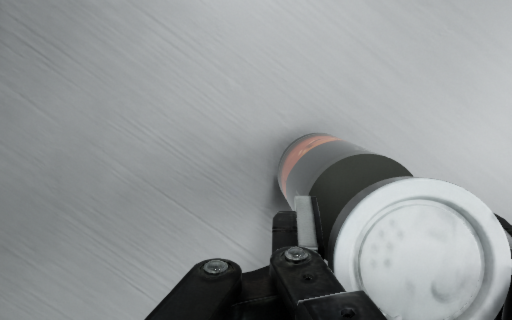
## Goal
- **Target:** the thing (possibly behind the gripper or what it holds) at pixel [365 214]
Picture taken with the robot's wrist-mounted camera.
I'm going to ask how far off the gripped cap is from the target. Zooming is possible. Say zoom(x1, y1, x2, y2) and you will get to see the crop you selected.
zoom(202, 10, 512, 320)
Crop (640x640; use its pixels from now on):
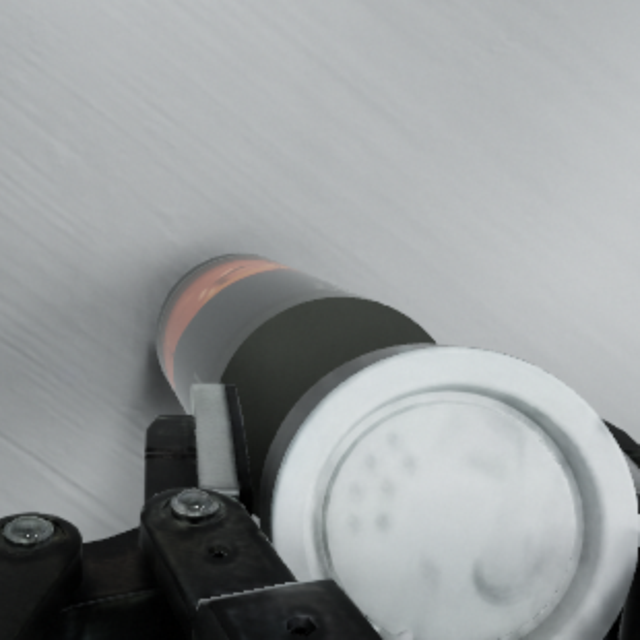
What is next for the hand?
Tilt the gripped cap's rear end 5.4° to the right and 7.9° toward the bottom of the picture, pivoting on its leading end. Move the gripped cap 0.5 mm toward the top of the picture. Then push it straight on.
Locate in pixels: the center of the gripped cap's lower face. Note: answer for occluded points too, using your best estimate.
(424, 508)
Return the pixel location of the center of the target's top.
(336, 421)
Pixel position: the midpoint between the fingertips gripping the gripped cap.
(362, 434)
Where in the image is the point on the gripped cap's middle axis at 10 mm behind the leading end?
(447, 525)
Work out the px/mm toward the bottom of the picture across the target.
6.1
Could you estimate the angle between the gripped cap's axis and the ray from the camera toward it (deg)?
18.1°
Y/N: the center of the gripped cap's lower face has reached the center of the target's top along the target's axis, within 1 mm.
no
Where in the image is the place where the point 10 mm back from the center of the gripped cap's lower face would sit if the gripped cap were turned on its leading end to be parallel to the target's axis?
(455, 537)
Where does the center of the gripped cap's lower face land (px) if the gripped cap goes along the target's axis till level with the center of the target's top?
(336, 424)
